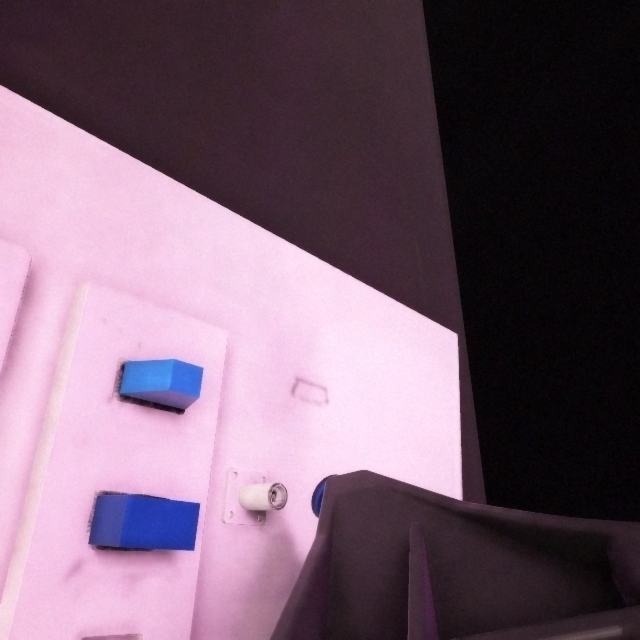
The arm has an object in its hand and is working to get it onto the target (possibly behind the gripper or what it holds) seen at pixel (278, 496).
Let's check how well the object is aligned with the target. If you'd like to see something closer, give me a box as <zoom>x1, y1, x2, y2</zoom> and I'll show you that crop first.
<zoom>250, 420, 390, 560</zoom>
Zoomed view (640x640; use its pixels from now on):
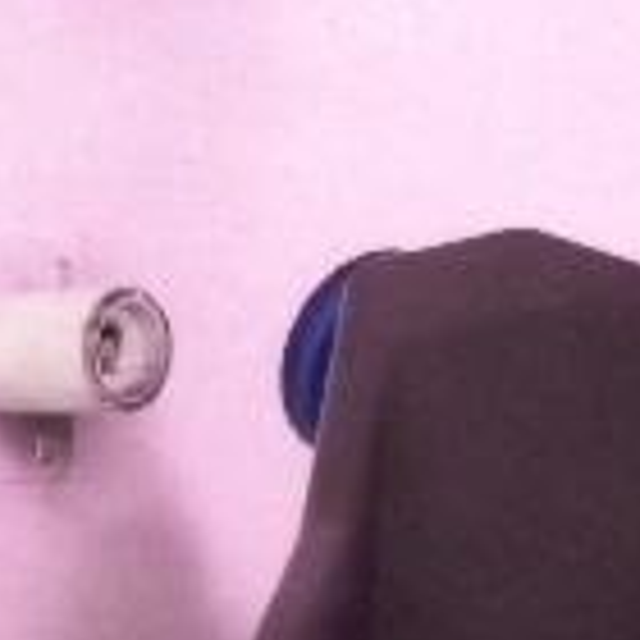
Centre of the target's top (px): [131, 349]
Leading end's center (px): [364, 350]
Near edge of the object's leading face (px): [279, 345]
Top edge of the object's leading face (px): [386, 245]
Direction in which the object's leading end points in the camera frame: [-0.57, -0.12, 0.81]
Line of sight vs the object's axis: 43 degrees
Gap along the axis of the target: 22 mm
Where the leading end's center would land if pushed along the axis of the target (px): [133, 354]

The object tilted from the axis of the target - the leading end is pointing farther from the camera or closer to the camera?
Farther
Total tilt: 23 degrees
